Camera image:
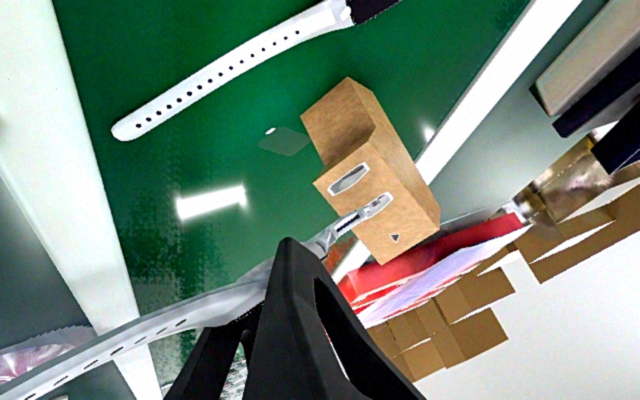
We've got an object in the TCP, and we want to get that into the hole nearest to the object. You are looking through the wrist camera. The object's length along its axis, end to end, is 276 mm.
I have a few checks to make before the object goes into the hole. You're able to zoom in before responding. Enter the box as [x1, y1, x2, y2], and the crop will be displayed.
[290, 140, 480, 330]
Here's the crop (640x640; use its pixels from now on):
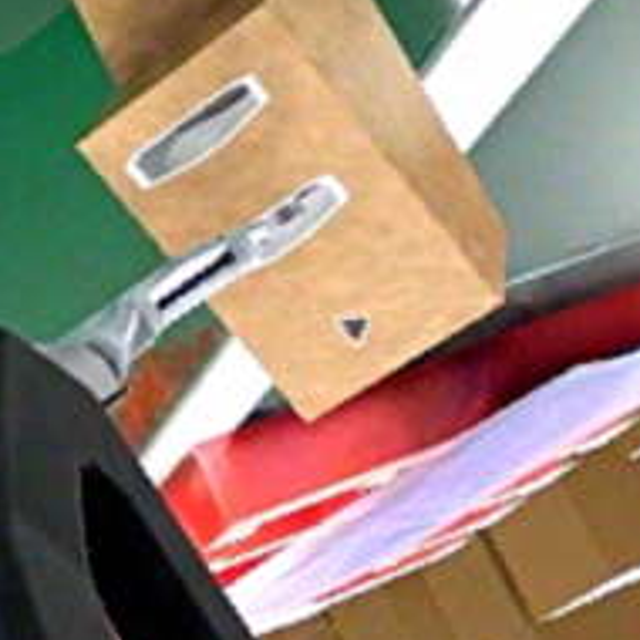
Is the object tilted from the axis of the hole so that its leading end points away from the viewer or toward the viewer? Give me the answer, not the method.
away
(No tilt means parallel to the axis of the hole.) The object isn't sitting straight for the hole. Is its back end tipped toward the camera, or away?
Toward
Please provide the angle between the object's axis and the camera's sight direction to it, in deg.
16
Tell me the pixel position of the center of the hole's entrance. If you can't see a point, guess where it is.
(276, 232)
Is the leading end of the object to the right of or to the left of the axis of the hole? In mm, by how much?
2.9 mm left
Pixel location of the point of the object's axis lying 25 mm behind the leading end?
(213, 265)
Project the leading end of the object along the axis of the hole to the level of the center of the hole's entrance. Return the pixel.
(263, 218)
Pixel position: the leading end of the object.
(253, 241)
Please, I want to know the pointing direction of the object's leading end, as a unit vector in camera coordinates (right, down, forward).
[0.32, -0.12, 0.94]
